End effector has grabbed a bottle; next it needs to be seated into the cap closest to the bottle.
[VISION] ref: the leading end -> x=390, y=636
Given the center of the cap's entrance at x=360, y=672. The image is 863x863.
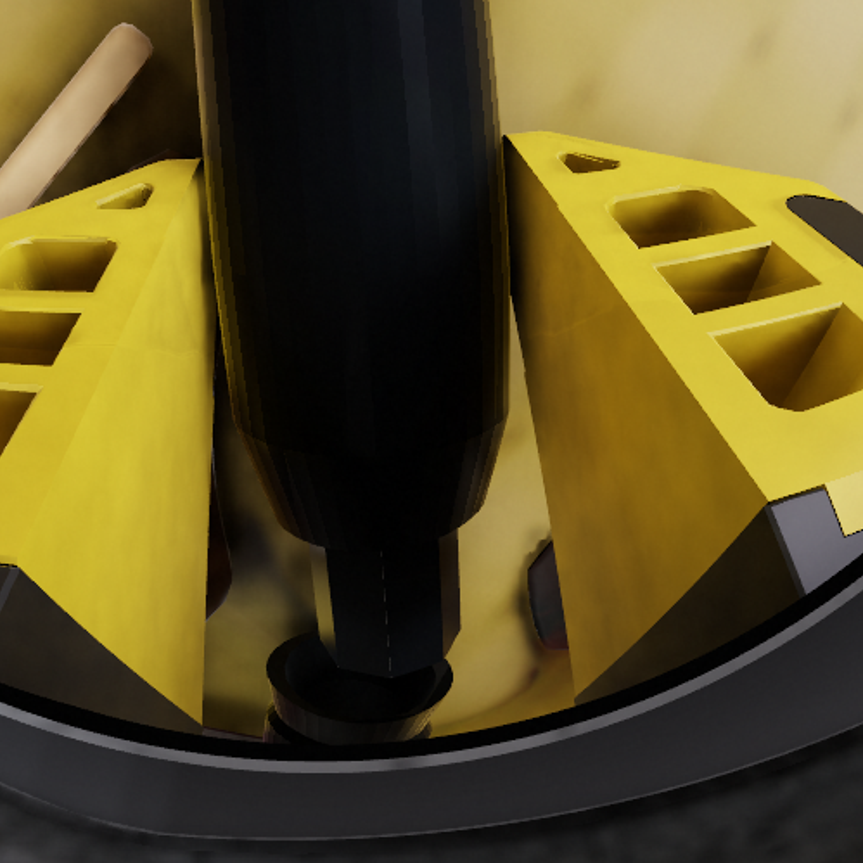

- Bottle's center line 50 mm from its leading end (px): x=369, y=314
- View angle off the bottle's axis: 50.5°
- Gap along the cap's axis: 0.0093 m
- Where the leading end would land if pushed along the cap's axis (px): x=380, y=682
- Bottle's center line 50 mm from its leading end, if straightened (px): x=447, y=311
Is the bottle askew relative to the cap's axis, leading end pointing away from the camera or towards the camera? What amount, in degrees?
Away, 2.8°
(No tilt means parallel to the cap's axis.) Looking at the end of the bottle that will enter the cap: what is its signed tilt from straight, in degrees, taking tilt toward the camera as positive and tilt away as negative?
-2.8°
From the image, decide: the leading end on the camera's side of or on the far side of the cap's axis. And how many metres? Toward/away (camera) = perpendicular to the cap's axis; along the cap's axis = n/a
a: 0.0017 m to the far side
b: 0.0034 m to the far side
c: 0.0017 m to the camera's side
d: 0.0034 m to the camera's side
c
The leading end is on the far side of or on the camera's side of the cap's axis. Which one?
Camera's side
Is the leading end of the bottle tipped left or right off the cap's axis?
Right
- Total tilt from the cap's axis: 10.9°
